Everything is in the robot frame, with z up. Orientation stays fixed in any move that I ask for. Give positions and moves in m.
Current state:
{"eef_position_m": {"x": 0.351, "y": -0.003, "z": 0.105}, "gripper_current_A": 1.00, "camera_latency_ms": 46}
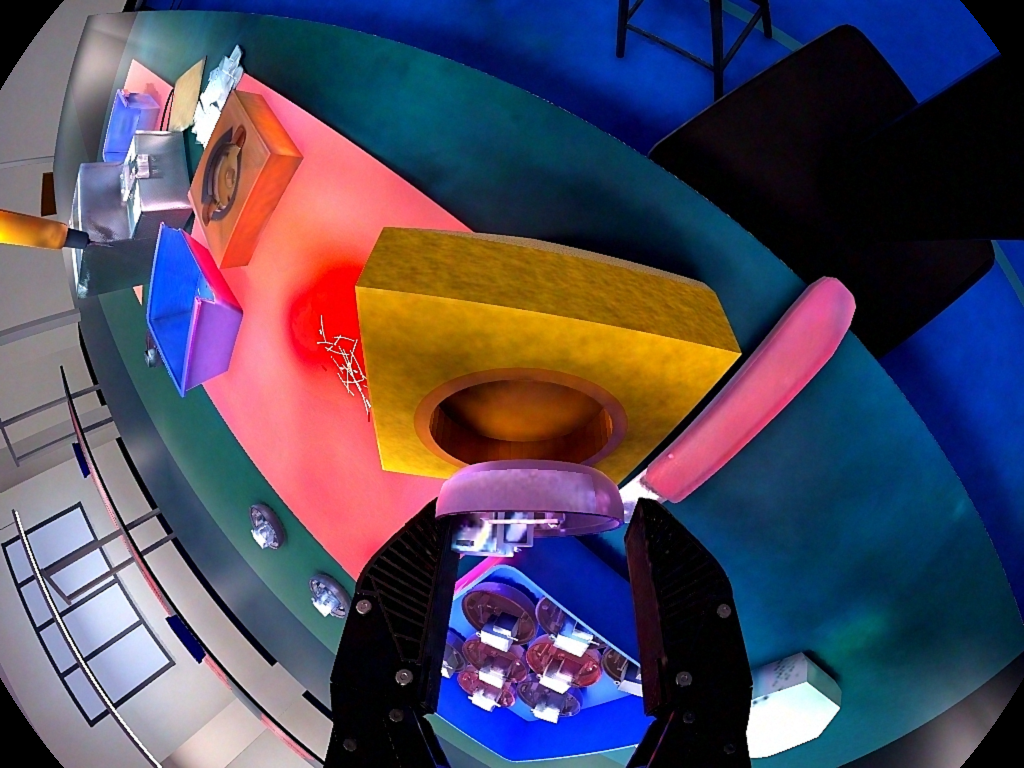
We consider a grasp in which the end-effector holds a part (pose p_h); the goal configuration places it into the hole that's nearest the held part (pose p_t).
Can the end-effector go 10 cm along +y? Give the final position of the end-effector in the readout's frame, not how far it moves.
{"x": 0.351, "y": 0.097, "z": 0.105}
